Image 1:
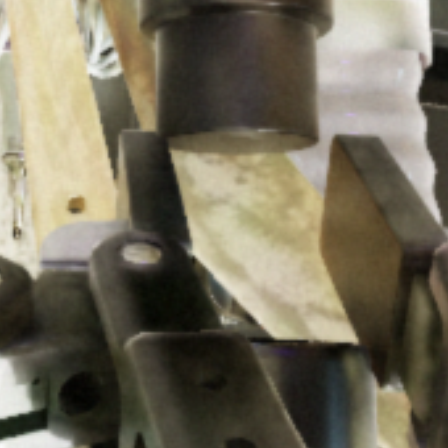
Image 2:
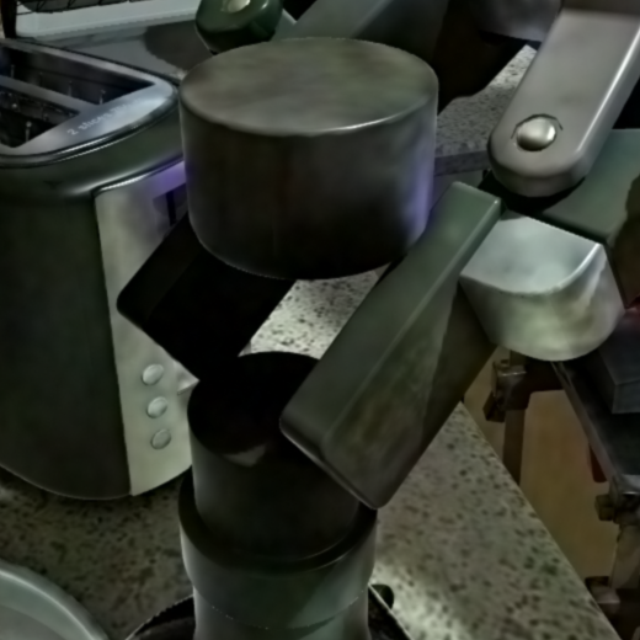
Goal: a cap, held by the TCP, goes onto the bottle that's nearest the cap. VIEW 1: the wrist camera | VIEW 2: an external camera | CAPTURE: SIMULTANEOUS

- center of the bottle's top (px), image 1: (236, 144)
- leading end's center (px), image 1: (262, 340)
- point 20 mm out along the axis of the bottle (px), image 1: (239, 278)
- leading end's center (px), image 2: (308, 218)
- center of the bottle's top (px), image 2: (273, 402)
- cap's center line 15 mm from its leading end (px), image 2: (306, 109)
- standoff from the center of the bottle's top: 29 mm
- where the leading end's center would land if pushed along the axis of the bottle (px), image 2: (310, 393)
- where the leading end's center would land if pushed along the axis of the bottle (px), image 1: (257, 139)
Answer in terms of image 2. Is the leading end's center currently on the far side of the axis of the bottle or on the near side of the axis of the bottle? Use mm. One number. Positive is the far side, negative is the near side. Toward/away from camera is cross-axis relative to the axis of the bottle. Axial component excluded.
2
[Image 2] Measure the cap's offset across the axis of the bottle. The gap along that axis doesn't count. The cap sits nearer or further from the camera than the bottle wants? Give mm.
Further, 2 mm.
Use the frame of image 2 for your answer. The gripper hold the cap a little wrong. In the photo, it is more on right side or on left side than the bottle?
Right side
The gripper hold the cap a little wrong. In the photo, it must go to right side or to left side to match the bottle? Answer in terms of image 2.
Left side
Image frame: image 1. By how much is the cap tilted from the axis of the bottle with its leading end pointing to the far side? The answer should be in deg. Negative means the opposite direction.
0
